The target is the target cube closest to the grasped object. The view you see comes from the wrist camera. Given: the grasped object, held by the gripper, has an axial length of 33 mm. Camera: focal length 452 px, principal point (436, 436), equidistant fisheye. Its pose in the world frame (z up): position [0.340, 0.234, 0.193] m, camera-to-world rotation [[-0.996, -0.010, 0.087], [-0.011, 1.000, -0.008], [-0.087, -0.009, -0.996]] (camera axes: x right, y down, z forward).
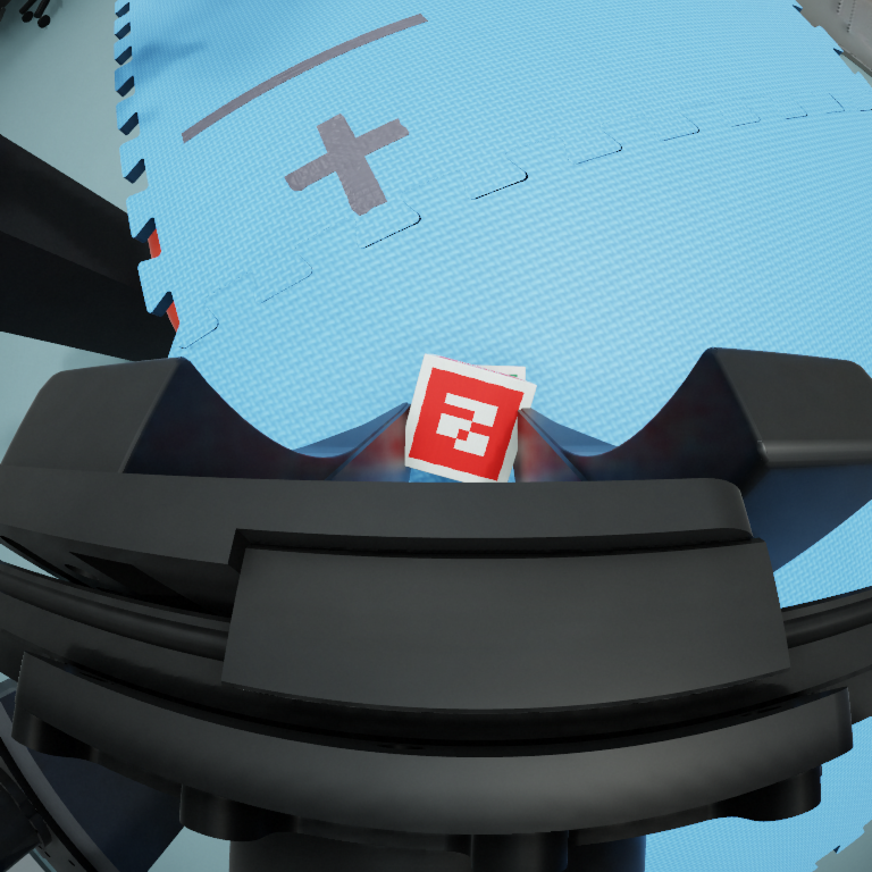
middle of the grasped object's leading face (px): (465, 410)
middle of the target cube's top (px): (480, 409)
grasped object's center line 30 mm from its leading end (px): (465, 423)
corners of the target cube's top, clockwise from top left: (436, 363), (526, 366), (524, 456), (433, 453)
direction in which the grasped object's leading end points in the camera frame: [0.06, -0.18, 0.98]

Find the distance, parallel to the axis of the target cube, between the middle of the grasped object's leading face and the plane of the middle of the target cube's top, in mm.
Can't tell exactly when looking along the axis: probably 0 to 17 mm. A side view would settle it.
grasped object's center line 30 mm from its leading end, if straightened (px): (462, 404)
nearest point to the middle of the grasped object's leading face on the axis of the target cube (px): (480, 408)

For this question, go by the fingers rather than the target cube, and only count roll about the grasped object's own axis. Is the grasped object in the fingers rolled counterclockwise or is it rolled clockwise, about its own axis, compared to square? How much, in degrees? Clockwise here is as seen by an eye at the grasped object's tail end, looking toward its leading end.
clockwise, 16°

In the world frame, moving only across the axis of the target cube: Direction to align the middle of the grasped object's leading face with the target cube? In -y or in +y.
-y

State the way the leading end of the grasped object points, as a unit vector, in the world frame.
[0.03, -0.19, -0.98]

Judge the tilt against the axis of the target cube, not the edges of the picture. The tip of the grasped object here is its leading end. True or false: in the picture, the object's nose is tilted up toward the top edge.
True

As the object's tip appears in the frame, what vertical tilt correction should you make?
Tip tilted down

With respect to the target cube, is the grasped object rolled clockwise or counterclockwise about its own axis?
clockwise

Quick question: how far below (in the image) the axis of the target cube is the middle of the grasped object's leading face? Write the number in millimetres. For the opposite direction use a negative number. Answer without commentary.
1

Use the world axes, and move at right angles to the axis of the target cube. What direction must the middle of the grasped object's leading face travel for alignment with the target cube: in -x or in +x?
-x

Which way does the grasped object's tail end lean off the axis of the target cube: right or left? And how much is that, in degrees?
right, 1°

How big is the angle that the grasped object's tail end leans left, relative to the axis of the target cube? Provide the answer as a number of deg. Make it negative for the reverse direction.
-1

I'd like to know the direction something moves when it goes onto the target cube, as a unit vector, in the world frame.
[0.00, 0.00, -1.00]
